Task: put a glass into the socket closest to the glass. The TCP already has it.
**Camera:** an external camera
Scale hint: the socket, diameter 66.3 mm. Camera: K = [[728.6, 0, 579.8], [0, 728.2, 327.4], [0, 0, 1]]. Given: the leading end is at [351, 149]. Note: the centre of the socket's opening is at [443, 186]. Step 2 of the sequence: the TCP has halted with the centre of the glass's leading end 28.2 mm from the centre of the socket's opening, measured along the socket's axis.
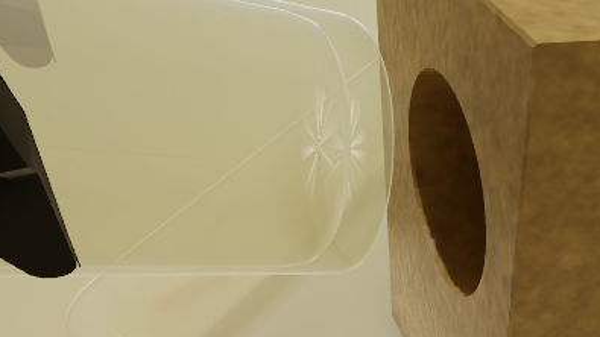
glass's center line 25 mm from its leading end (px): [244, 139]
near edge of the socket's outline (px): [482, 185]
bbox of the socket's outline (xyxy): [408, 68, 485, 296]
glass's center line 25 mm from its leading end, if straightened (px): [244, 161]
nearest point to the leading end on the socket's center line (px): [346, 200]
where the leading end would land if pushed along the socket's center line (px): [457, 138]

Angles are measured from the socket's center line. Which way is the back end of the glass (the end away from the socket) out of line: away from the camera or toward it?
Toward it

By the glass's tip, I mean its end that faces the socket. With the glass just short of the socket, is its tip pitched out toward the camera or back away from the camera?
Back away from the camera

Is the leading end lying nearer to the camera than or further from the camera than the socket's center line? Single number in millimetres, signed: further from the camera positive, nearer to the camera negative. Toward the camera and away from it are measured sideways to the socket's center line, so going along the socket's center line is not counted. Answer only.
-20.1

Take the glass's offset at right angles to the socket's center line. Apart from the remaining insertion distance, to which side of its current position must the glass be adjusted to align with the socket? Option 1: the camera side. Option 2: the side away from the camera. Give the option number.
2
